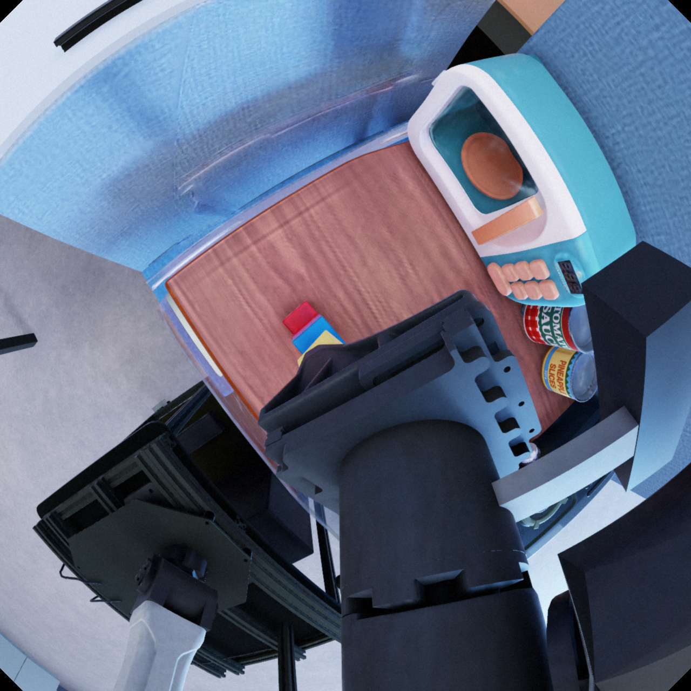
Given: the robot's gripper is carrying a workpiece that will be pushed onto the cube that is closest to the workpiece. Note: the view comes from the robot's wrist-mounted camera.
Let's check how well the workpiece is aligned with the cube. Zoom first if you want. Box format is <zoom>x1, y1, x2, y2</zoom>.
<zoom>260, 270, 400, 410</zoom>
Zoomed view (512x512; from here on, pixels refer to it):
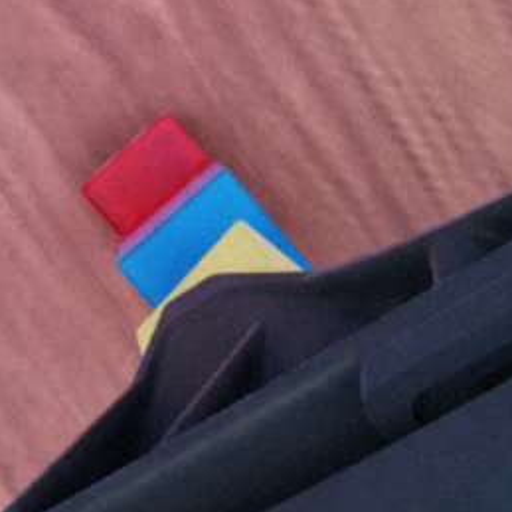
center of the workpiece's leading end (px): (245,321)
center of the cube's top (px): (219,272)
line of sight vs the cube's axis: 9°
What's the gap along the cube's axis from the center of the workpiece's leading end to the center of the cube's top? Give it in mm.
Unclear when looking along the axis: probably 2 to 26 mm. A side view would settle it.
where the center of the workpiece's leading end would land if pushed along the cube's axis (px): (240,311)
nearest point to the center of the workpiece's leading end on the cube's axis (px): (223,279)
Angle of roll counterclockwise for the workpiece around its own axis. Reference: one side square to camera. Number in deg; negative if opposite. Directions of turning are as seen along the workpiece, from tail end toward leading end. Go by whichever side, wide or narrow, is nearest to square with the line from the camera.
22
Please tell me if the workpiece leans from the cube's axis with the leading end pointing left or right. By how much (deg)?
left, 7°
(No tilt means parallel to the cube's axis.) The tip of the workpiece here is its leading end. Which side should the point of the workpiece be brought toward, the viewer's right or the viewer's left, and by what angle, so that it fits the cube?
The viewer's right, 7°
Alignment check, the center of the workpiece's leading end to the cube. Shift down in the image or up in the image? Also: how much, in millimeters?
up, 8 mm
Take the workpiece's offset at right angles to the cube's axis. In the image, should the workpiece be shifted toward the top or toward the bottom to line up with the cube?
Toward the top
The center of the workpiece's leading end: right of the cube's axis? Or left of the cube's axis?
right
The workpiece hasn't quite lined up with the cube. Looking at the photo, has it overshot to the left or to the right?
It has overshot to the right.
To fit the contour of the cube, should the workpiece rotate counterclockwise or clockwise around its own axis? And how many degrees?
clockwise, 9°
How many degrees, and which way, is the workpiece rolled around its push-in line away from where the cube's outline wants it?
9° counterclockwise.
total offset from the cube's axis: 9 mm
